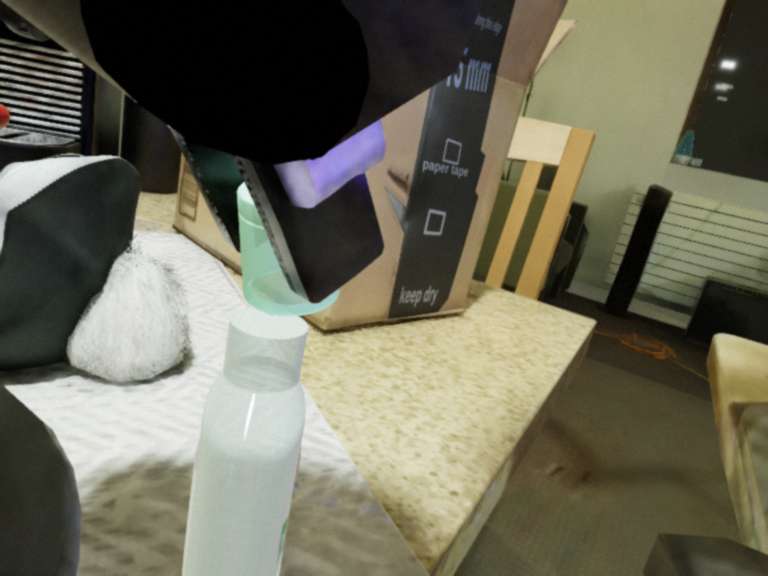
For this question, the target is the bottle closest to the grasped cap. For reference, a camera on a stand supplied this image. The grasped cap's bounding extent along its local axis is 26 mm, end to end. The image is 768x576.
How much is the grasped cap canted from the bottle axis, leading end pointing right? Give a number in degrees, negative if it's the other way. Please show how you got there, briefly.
Leading end at (291, 291)
10 mm back along its center line: (291, 253)
If it were straight, that would be at (298, 251)
The difference has a component of 6.5 px left
At about 4.41 px/mm, that's 6.5 / 4.41 = 1.5 mm
Its rear end leans asin(1.5 / 10) = 9° that way, so its leading end points right
So: +9

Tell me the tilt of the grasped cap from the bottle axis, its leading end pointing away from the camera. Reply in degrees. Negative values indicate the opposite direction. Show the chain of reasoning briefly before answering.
Leading end at (291, 291)
10 mm back along its center line: (291, 253)
If it were straight, that would be at (298, 251)
The difference has a component of 2.3 px toward the camera
At about 1.15 px/mm, that's 2.3 / 1.15 = 2.0 mm
Its rear end leans asin(2.0 / 10) = 12° that way, so its leading end points away from the camera
So: +12

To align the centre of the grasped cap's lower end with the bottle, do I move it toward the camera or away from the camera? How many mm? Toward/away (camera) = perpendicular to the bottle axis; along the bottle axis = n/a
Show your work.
Leading end at (291, 291), bottle at (270, 322)
Gap along the axis ≈ 5.4 mm
Pushed straight on, it lands at (288, 312)
Its miss has a component of 12.7 px away from the camera
Scale that way ≈ 1.61 px/mm
Offset = 12.7 / 1.61 = 7.9 mm
So: toward, 7.9 mm
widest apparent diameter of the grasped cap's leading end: 96 px
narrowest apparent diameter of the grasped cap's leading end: 48 px
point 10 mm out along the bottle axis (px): (276, 280)
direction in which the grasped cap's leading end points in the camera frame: [-0.07, 0.86, 0.50]
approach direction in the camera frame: [-0.20, 0.93, 0.30]
